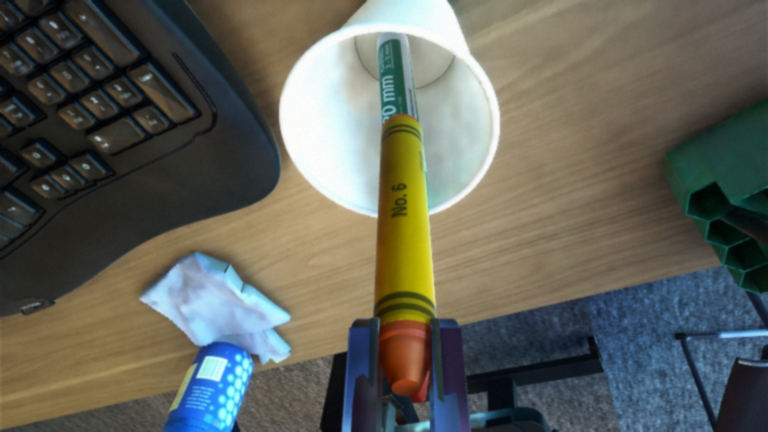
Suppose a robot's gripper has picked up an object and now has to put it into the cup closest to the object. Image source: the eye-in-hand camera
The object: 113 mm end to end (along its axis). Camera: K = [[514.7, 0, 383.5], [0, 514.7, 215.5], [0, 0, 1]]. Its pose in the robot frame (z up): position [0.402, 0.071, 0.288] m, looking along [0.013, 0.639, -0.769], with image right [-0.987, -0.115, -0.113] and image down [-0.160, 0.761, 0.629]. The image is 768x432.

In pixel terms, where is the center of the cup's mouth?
(388, 134)
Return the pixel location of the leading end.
(401, 130)
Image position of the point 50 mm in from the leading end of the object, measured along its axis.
(402, 210)
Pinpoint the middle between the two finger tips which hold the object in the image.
(404, 331)
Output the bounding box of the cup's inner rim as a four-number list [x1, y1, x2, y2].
[288, 32, 491, 213]
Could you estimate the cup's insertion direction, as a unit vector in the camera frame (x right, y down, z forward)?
[0.11, -0.63, 0.77]
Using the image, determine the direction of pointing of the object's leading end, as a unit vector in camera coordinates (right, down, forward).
[0.02, -0.63, 0.77]
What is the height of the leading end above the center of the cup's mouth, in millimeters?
2.8 mm
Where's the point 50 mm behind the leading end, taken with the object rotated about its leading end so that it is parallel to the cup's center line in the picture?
(387, 209)
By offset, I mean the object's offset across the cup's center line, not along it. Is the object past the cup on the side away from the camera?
No
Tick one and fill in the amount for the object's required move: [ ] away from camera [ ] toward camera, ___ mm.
Away from camera, 4.3 mm
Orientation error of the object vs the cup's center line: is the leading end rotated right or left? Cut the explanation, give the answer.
Left
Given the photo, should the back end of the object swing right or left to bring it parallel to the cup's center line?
Left
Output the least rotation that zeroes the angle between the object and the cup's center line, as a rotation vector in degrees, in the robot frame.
[-1, 5, 0]
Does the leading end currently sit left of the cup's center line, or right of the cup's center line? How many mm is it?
Right, 4.9 mm
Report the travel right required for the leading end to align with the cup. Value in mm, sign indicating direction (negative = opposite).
-4.9
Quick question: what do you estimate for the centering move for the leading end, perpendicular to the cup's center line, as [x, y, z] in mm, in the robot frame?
[5.1, 4.1, 0.0]
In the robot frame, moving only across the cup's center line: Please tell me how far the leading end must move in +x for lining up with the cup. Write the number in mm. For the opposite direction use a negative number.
5.1
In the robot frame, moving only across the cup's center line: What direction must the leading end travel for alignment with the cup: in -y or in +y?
+y
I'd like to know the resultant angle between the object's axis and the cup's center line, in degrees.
5°
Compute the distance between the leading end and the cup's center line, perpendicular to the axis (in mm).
6.5 mm
